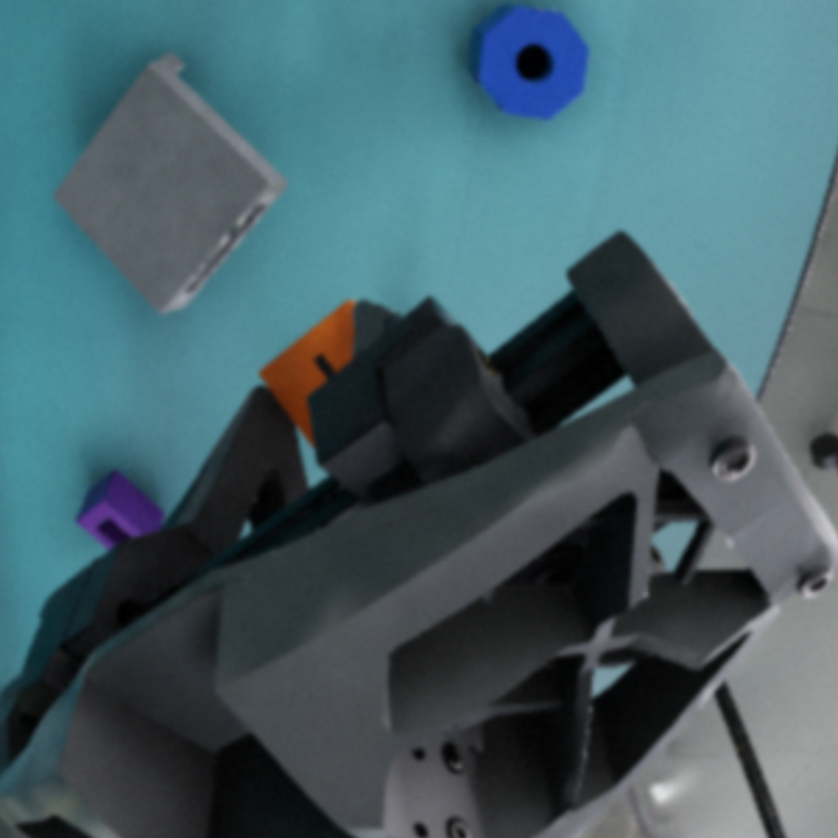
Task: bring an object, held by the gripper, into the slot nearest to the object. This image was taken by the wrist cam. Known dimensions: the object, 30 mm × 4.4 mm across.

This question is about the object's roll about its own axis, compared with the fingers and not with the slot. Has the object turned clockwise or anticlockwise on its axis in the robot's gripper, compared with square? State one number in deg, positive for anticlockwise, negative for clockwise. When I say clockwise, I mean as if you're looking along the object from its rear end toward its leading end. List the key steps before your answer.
Across its leading end, its midline runs from [259, 371] to [350, 298]
Square in the fingers, that would run from [262, 370] to [348, 298]
So it's rolled about 7° clockwise
Final answer: -7
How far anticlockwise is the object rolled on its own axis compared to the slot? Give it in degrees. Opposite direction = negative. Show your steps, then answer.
Across its leading end, its midline runs from [259, 371] to [350, 298]
Matched to the slot, that would run from [262, 370] to [348, 298]
So it's rolled about 8° clockwise
Final answer: -8
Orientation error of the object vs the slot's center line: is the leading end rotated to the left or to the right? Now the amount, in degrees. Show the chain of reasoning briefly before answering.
Leading end at [304, 335]
10 mm back along its center line: [328, 367]
If it were straight, that would be at [332, 364]
The difference has a component of 4.8 px to the left
At about 4.04 px/mm, that's 4.8 / 4.04 = 1.2 mm
Its rear end leans asin(1.2 / 10) = 7° that way, so its leading end points to the right
Final answer: 7 deg right
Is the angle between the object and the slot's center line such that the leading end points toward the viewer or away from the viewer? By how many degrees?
0 deg
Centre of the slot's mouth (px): [224, 249]
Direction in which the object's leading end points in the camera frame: [-0.59, -0.79, 0.14]
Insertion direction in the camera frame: [-0.68, -0.72, 0.16]
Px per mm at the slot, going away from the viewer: 1.1
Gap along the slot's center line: 30.3 mm
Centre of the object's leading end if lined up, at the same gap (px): [306, 334]
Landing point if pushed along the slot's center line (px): [223, 251]
